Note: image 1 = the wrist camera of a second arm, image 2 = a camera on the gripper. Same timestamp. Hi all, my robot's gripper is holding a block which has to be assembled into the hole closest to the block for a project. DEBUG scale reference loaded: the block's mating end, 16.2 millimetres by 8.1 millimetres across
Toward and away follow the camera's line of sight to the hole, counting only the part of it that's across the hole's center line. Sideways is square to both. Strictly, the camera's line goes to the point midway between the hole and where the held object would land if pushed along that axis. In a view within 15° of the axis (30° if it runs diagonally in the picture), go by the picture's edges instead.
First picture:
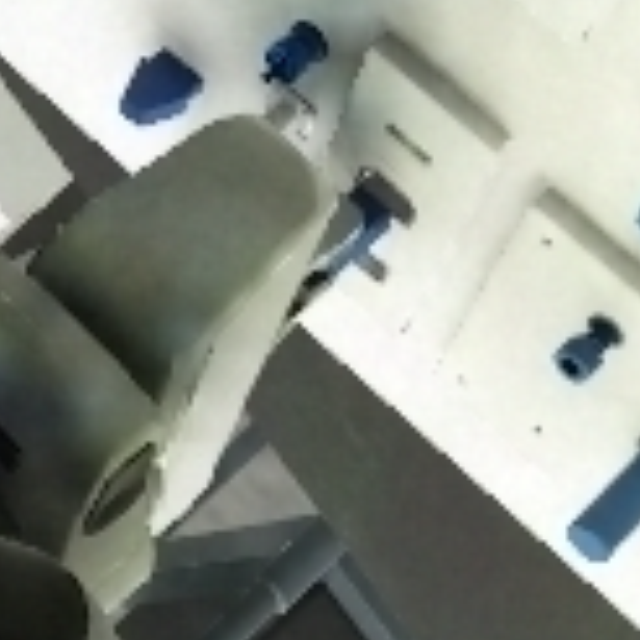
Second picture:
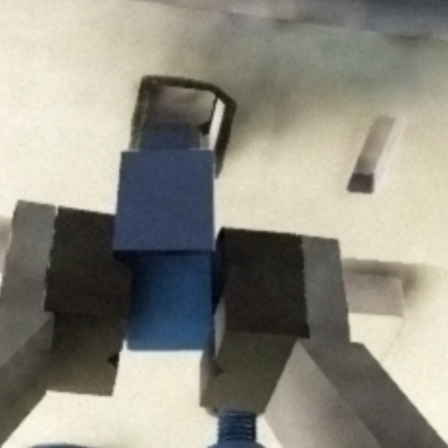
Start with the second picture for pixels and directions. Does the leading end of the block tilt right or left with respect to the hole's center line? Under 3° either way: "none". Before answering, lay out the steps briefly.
Leading end at [173, 165]
20 mm back along its center line: [169, 278]
If it were straight, that would be at [165, 283]
The difference has a component of 3.5 px right
At about 7.96 px/mm, that's 3.5 / 7.96 = 0.4 mm
Its tail end leans asin(0.4 / 20) = 1° that way, so its leading end points left
=> none
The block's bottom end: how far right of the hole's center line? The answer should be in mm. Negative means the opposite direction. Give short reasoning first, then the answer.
Leading end at [173, 165], hole at [179, 137]
Gap along the axis ≈ 6.0 mm
Pushed straight in, it lands at [175, 134]
Its miss has a component of 4.2 px left
Scale that way ≈ 6.97 px/mm
Offset = 4.2 / 6.97 = 0.6 mm
=> -0.6
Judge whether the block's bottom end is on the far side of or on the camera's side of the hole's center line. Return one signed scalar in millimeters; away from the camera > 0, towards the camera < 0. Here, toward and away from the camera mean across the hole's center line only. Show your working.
The second picture: leading end at [173, 165], hole at [179, 137]
The first picture: leading end at [372, 206], hole at [386, 195]
Let g be the gap along the axis, d the offset away from the second picture's camera, and s the offset to the right in the second picture
s ≈ -0.6 mm
In the second picture it looks 4.0 mm out along the axis: 0.74 g + 0.68 d = 4.0
In the first picture it looks 5.5 mm out along the axis: 0.85 g - 0.17 d - 0.51 s = 5.5
Solving: g = 6.0 mm, d = -0.6 mm
=> -0.6
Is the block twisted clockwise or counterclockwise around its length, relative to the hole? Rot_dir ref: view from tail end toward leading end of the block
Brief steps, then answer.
Across its leading end, its midline runs from [144, 165] to [202, 164]
Matched to the hole, that would run from [144, 161] to [202, 168]
So it's rolled about 11° counterclockwise
=> Counterclockwise
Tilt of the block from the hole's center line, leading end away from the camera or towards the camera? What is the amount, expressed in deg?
Away, 3°
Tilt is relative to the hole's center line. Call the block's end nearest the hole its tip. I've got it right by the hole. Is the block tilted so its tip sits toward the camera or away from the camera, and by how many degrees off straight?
Tip away from the camera, 3°
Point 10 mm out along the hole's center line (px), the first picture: [365, 214]
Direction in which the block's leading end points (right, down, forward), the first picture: [0.71, -0.56, 0.42]
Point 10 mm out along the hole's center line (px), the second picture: [176, 190]
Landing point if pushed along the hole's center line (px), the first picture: [384, 195]
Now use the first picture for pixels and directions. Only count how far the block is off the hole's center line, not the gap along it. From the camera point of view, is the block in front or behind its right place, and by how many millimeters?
Behind, 0.8 mm
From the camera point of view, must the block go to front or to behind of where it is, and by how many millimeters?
To front, 0.8 mm
